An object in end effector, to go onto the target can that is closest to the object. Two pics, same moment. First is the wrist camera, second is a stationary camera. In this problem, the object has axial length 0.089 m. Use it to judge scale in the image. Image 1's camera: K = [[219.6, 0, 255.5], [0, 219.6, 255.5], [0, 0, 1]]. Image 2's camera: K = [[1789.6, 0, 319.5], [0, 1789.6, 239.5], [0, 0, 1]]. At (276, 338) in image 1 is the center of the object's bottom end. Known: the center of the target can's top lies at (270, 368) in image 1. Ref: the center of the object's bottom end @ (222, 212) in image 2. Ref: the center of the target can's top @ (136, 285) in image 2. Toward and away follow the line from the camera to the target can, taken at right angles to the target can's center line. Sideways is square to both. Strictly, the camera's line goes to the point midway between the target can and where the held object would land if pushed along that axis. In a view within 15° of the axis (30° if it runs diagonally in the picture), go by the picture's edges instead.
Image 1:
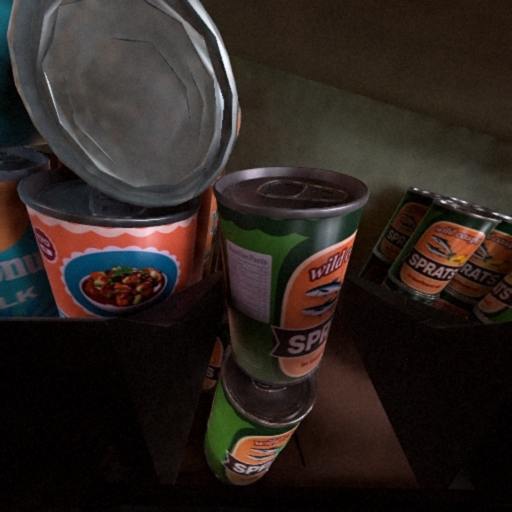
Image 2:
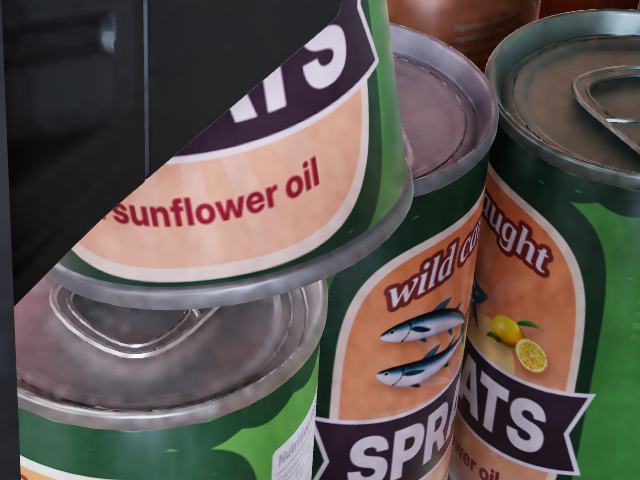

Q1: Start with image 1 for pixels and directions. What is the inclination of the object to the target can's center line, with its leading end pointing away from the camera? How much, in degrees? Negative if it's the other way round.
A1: +8
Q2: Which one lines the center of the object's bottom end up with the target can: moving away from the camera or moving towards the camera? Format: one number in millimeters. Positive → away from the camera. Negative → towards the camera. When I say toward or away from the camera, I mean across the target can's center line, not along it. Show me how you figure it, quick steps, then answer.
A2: Image 1: leading end at (276, 338), target can at (270, 368)
Image 2: leading end at (222, 212), target can at (136, 285)
Let g be the gap along the axis, d the offset away from image 1's camera, and s the offset to the right in image 1
s ≈ -3.2 mm
In image 1 it looks 15.3 mm out along the axis: 0.59 g + 0.81 d + 0.02 s = 15.3
In image 2 it looks 12.0 mm across the axis (right is positive): 0.99 d + 0.14 s = 12.0
Solving: g = 8.8 mm, d = 12.6 mm
So: -12.6
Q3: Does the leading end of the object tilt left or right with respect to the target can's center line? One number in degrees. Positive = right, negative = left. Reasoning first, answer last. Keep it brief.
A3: Leading end at (276, 338)
50 mm back along its center line: (281, 269)
If it were straight, that would be at (305, 268)
The difference has a component of 20.7 px left
At about 2.21 px/mm, that's 20.7 / 2.21 = 9.4 mm
Its back end leans asin(9.4 / 50) = 11° that way, so its leading end points right
So: +11
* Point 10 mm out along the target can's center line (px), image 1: (275, 356)
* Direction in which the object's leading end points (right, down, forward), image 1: [0.00, 0.83, 0.55]
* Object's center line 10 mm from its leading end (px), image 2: (211, 147)
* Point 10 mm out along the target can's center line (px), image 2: (136, 227)
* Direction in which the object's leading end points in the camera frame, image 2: [0.13, 0.87, 0.47]
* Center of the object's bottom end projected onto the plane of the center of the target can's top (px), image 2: (221, 262)
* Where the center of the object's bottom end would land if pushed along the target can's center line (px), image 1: (272, 348)
